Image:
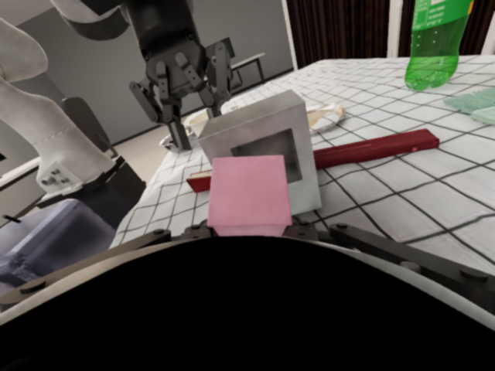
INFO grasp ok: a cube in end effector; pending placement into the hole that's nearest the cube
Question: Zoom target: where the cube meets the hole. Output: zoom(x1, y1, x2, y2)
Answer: zoom(150, 70, 360, 280)
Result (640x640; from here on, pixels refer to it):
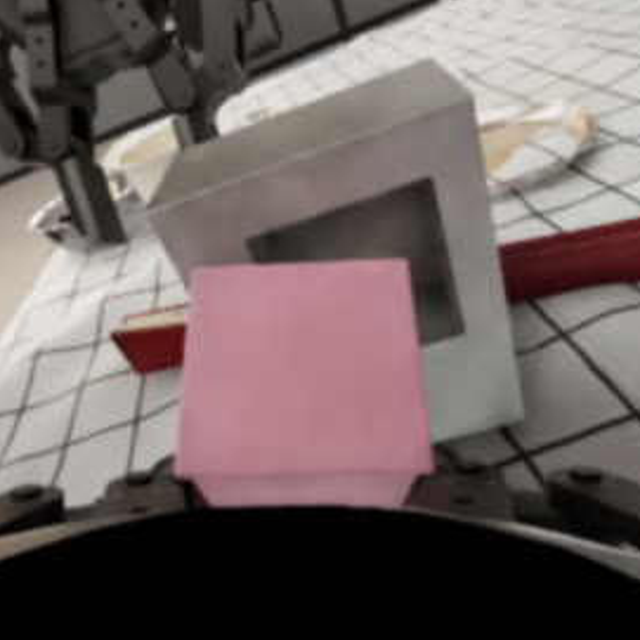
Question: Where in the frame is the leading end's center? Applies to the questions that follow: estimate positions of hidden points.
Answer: [302, 316]
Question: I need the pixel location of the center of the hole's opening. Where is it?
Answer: [361, 289]
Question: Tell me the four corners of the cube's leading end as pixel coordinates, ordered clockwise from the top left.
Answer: [190, 263], [408, 255], [386, 356], [223, 361]
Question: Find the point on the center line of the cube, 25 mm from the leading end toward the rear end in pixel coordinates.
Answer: [304, 401]
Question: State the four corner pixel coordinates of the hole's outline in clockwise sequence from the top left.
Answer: [243, 239], [432, 175], [466, 334], [305, 379]
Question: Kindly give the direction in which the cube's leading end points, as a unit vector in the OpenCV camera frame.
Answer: [-0.02, -0.88, 0.47]
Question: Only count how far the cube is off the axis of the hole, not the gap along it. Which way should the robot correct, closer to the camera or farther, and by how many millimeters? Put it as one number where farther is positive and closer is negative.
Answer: +2.6 mm
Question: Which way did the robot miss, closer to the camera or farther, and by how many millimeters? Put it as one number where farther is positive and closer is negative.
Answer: -2.6 mm
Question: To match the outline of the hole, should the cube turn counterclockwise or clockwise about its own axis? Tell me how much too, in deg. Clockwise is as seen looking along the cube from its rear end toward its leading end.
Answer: 17° counterclockwise
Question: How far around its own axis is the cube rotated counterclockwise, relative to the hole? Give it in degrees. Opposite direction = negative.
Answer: -17
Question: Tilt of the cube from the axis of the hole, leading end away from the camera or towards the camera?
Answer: Towards
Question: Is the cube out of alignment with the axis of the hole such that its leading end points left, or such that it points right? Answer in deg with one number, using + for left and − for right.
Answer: -3
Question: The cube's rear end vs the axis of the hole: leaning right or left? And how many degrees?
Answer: 3° left
